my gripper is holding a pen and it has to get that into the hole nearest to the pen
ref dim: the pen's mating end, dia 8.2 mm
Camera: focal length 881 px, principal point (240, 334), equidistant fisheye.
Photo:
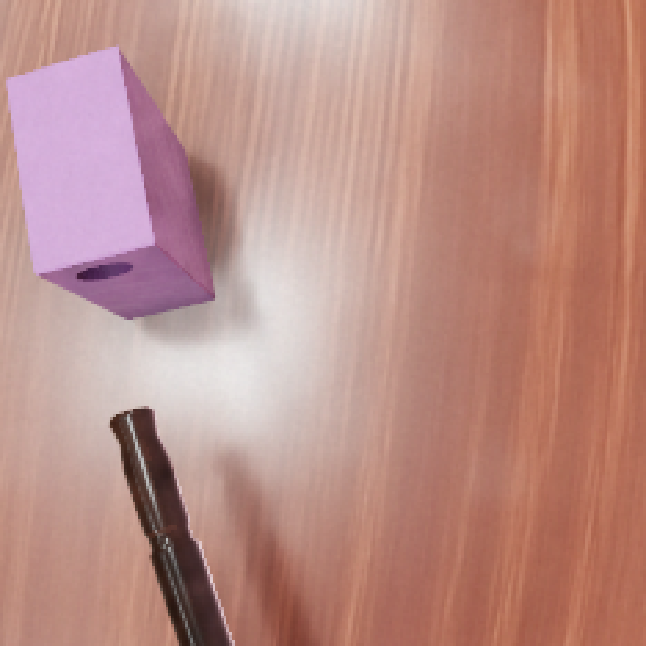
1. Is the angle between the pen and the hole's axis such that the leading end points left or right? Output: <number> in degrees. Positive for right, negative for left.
-6
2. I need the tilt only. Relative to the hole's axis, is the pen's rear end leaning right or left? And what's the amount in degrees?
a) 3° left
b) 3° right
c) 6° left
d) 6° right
d
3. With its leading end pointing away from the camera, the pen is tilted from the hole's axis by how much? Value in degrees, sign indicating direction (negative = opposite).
4
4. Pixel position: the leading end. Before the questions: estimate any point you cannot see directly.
(130, 412)
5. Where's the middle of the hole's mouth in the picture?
(104, 271)
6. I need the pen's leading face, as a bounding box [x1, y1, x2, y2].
[107, 404, 153, 420]
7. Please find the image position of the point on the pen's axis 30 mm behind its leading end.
(185, 583)
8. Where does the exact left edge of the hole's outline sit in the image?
(76, 277)
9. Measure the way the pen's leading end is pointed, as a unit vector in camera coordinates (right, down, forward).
[-0.31, -0.93, 0.19]
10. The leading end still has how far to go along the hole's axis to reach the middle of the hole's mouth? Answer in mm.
25 mm
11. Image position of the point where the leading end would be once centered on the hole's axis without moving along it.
(131, 412)
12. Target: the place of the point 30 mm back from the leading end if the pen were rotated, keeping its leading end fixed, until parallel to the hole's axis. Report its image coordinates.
(166, 587)
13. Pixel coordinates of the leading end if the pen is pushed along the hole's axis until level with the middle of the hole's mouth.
(104, 271)
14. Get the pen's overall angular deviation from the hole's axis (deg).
7°
